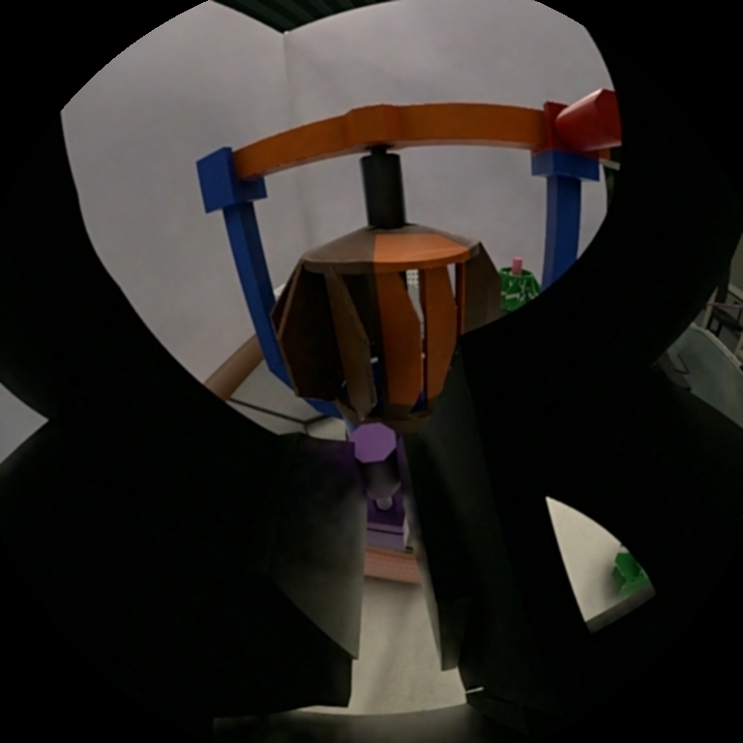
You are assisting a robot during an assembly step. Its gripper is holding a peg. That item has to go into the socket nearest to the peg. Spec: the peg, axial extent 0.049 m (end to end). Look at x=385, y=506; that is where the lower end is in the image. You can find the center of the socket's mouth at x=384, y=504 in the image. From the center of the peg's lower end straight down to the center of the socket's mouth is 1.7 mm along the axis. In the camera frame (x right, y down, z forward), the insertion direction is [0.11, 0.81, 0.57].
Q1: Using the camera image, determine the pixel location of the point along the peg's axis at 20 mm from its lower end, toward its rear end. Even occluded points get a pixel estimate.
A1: x=381, y=486

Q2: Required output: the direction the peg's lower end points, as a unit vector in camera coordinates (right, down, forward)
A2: [0.12, 0.77, 0.63]

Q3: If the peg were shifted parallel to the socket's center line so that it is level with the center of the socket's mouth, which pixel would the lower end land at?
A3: x=385, y=508

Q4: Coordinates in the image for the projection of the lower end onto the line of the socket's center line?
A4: x=384, y=502

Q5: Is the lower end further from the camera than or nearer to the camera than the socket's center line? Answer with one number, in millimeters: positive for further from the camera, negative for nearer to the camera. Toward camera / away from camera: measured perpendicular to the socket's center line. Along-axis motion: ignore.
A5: -2.4

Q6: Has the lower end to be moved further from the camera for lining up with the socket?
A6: yes

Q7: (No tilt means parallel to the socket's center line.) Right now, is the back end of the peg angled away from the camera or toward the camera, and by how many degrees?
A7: Toward the camera, 4 degrees

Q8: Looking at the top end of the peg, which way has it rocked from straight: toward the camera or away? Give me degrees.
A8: Toward the camera, 4°

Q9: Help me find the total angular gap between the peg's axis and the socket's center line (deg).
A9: 4°
